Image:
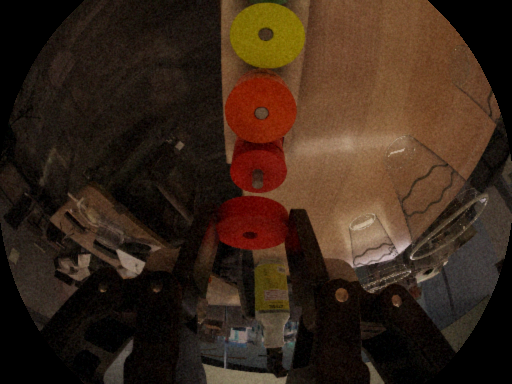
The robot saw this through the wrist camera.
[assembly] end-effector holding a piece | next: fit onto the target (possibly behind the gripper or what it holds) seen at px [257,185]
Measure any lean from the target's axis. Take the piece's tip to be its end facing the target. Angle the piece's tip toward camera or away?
away
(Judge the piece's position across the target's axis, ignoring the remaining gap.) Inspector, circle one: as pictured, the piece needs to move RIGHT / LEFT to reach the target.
Right
